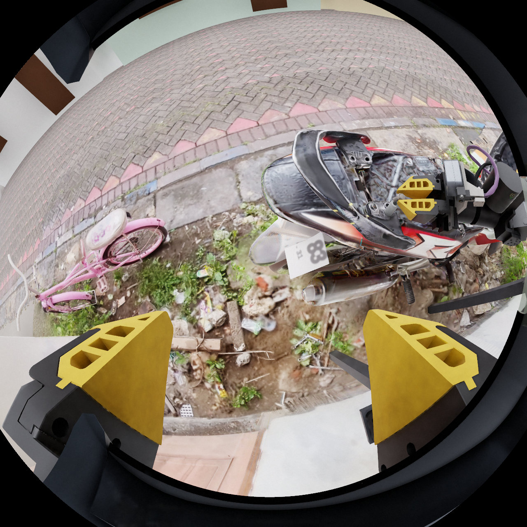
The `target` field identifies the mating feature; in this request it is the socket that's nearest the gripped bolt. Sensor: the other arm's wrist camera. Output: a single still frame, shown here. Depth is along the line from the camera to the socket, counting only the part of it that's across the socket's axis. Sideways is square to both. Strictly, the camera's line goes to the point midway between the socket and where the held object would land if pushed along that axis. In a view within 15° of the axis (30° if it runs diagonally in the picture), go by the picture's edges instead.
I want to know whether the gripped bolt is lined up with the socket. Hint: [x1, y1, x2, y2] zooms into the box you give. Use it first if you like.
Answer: [350, 150, 450, 250]
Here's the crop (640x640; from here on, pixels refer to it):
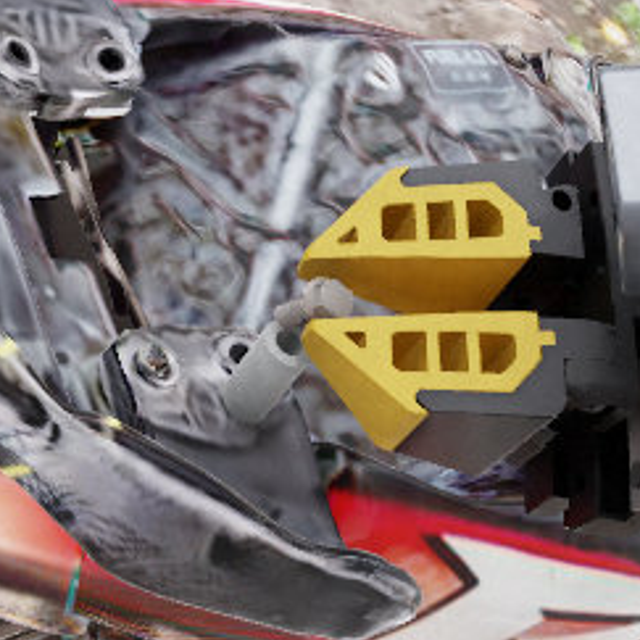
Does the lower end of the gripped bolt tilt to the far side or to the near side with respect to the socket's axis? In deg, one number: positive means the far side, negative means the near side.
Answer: 12
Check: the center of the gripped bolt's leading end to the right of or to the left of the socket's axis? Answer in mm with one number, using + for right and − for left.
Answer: -5.5
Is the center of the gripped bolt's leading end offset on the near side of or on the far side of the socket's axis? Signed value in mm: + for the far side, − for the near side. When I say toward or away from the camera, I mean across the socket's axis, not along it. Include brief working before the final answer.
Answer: Lower end at [282, 317], socket at [288, 342]
Gap along the axis ≈ 1.9 mm
Pushed straight in, it lands at [280, 320]
Its miss has a component of 11.2 px to the far side
Scale that way ≈ 2.54 px/mm
Offset = 11.2 / 2.54 = 4.4 mm
Final answer: 4.4
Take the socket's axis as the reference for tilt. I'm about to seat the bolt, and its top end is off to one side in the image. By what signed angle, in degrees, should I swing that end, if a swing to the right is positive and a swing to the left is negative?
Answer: -18°
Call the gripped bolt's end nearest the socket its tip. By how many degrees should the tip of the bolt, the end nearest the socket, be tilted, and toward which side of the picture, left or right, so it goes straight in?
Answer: 18° to the right
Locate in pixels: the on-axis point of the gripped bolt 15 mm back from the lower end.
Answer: [312, 306]
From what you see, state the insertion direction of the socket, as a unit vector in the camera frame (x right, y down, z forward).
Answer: [0.11, 0.29, 0.95]
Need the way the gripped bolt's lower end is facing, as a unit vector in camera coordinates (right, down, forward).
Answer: [0.02, -0.08, 1.00]
